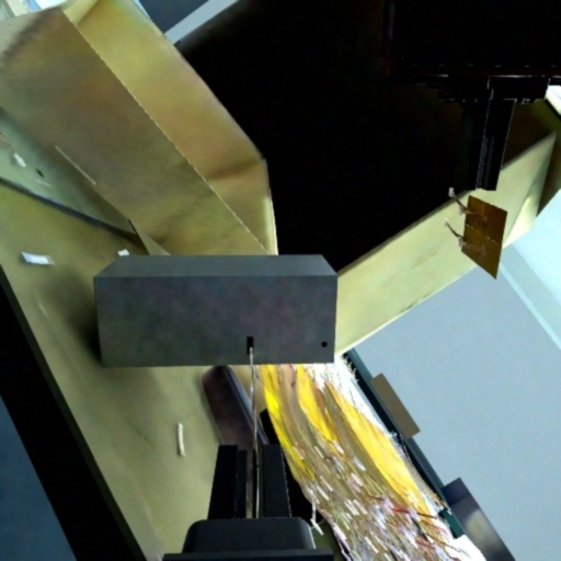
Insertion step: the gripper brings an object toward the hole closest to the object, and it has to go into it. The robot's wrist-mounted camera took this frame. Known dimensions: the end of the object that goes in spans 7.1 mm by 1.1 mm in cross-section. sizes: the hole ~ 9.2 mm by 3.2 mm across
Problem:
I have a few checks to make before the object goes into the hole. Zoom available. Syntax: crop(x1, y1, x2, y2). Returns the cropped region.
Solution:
crop(190, 300, 300, 410)
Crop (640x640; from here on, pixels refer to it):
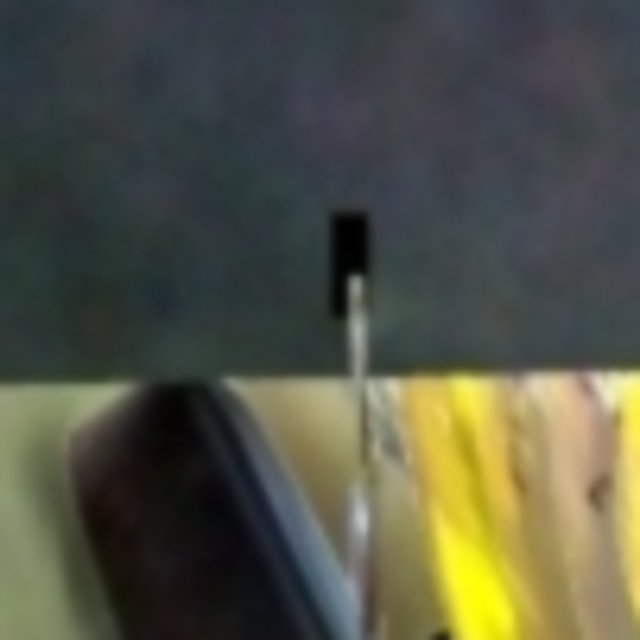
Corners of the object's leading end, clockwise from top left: (351, 274), (362, 274), (362, 346), (351, 346)
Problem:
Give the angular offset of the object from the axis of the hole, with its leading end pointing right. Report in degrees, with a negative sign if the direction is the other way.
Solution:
0
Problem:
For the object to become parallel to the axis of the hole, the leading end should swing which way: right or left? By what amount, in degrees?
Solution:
0 degrees
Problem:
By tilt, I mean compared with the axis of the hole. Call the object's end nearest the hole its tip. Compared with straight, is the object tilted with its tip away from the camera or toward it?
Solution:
It's tilted with its tip toward the camera.
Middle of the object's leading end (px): (357, 310)
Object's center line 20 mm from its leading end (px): (360, 428)
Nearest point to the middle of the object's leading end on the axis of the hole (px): (350, 269)
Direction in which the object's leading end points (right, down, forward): [-0.07, -0.33, 0.94]
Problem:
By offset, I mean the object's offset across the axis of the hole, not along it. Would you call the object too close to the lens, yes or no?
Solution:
No
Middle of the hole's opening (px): (350, 265)
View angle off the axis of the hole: 23 degrees
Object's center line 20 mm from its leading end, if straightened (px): (359, 411)
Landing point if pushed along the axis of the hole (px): (356, 306)
